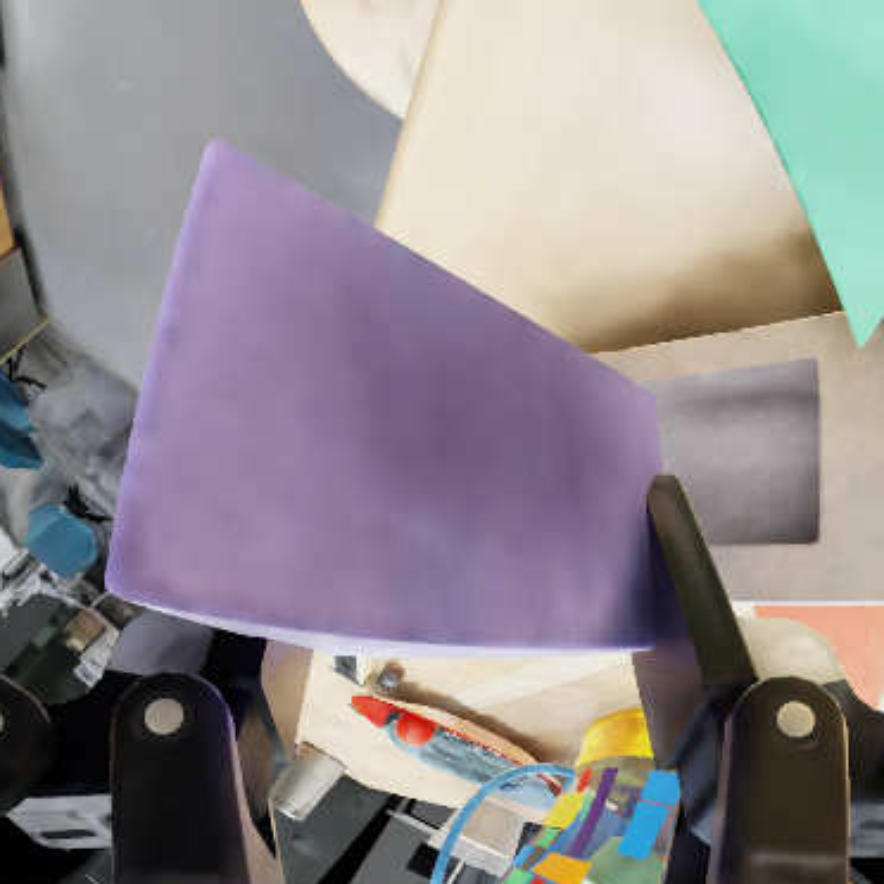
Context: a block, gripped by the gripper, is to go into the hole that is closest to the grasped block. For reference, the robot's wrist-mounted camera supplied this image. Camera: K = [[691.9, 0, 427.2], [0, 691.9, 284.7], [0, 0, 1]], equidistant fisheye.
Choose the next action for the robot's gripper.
Roll the block 10.7 degrees clockwise, as seen from its rear end. Move the block 27.3 mm up in the image and 1.4 mm towards the camera. Then slide it straight in.
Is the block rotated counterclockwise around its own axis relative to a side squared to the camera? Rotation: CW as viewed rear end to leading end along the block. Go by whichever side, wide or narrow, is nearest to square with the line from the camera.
Yes
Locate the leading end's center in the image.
[472, 550]
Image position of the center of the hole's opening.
[660, 459]
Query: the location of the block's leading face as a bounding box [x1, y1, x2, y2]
[332, 391, 678, 654]
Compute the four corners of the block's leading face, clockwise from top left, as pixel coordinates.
[345, 480], [658, 391], [678, 648], [332, 654]
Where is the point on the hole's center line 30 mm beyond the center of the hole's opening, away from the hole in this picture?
[591, 430]
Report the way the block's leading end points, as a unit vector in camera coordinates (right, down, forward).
[0.71, 0.39, 0.59]
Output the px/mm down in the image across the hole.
4.4
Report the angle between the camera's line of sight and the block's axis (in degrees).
42.7
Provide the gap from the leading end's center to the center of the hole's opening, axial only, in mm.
51.0
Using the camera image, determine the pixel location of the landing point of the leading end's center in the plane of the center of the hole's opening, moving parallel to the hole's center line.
[621, 573]
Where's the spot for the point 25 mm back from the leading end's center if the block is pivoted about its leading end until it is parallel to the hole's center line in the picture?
[360, 527]
